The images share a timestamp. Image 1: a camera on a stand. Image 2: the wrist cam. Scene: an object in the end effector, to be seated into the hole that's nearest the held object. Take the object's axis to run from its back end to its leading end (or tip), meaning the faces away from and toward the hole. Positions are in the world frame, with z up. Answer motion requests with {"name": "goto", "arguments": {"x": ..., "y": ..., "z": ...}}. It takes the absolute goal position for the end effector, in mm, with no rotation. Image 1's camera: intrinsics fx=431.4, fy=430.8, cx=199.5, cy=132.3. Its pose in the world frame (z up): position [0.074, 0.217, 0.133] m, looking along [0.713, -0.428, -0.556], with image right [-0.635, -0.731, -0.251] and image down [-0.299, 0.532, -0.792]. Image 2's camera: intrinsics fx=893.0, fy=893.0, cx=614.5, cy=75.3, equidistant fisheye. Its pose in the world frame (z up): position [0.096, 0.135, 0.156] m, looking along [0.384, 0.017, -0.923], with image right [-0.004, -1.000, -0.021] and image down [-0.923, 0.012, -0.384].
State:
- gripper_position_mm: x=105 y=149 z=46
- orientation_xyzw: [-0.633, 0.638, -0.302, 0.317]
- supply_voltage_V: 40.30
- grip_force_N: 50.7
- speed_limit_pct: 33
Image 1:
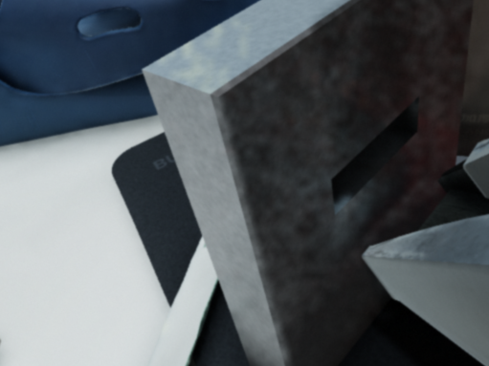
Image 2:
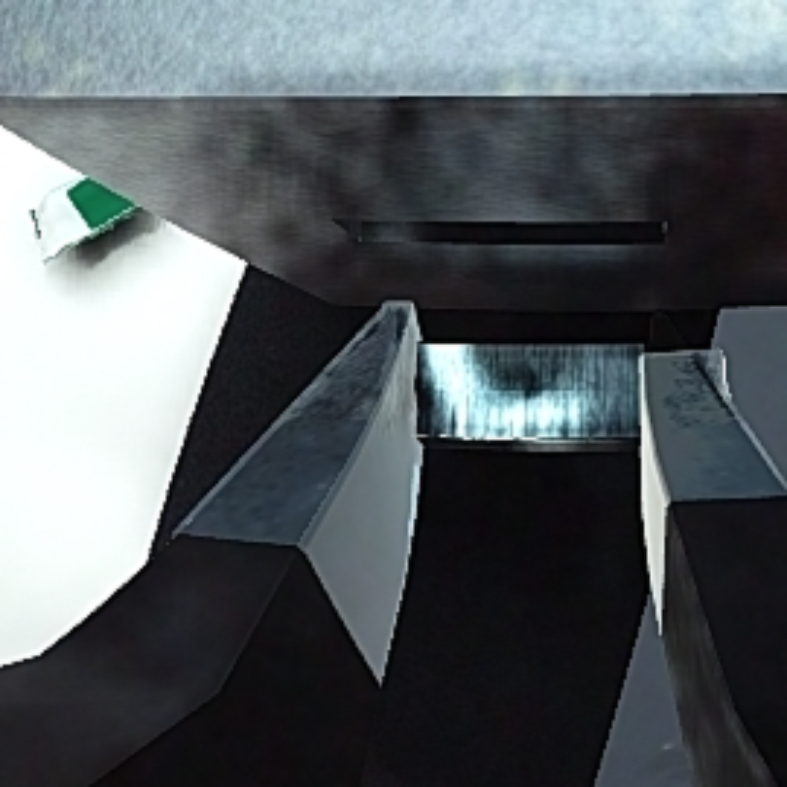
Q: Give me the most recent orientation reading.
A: [-0.633, 0.638, -0.302, 0.317]
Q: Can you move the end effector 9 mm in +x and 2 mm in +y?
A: {"name": "goto", "arguments": {"x": 114, "y": 151, "z": 46}}
